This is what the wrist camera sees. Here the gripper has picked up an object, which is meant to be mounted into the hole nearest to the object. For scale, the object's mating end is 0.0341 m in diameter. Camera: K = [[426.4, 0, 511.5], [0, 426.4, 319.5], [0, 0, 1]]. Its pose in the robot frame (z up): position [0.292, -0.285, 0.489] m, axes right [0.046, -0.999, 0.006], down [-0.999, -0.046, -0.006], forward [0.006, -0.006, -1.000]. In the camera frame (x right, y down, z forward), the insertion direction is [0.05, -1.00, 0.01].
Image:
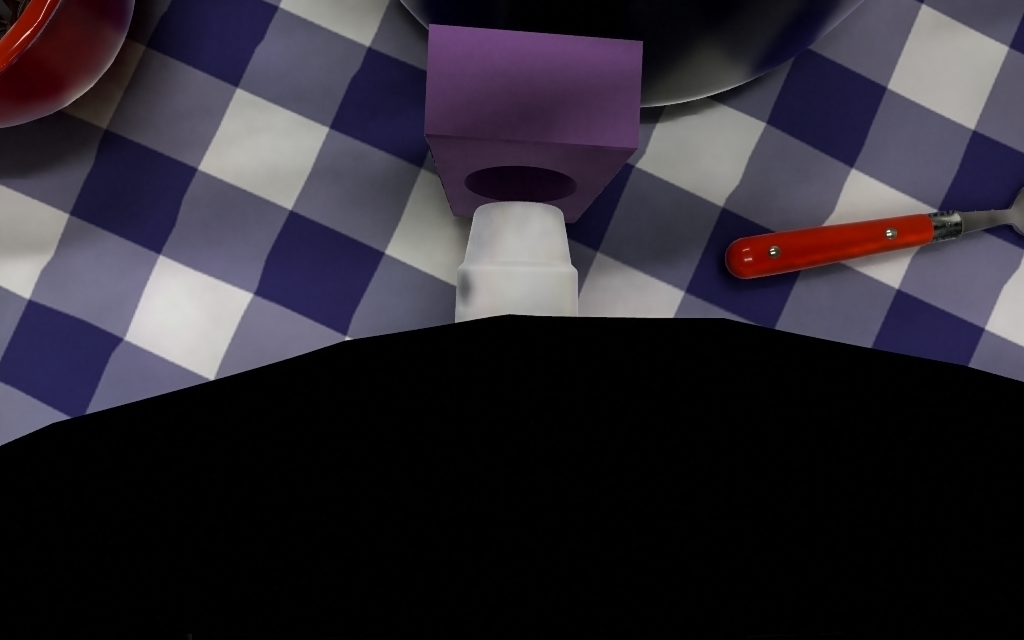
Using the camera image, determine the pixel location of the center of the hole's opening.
x=520, y=186
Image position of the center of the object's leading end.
x=519, y=207
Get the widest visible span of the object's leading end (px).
86 px
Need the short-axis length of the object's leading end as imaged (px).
15 px
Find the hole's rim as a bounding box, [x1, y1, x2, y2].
[464, 165, 577, 202]
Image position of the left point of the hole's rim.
x=464, y=184
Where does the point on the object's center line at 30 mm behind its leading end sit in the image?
x=516, y=299
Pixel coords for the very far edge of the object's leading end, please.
x=518, y=214
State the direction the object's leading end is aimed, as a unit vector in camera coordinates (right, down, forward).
[0.02, -1.00, -0.09]
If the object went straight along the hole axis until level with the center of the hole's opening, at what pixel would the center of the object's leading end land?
x=520, y=183
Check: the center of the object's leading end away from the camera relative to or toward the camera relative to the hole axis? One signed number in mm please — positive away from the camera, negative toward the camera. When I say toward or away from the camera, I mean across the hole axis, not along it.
-3
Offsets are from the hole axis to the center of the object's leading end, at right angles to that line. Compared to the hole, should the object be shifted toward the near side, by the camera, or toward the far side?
Toward the far side, 3 mm.
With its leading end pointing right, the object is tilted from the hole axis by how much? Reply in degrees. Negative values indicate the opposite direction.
-1
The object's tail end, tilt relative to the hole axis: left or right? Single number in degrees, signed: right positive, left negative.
1
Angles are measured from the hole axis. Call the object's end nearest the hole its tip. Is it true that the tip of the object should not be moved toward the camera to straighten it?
Yes
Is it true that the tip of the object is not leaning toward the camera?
No
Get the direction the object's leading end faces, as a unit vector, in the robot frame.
[1.00, 0.02, 0.09]
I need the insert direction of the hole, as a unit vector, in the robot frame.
[1.00, 0.00, 0.00]
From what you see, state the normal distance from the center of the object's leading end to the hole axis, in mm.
3 mm
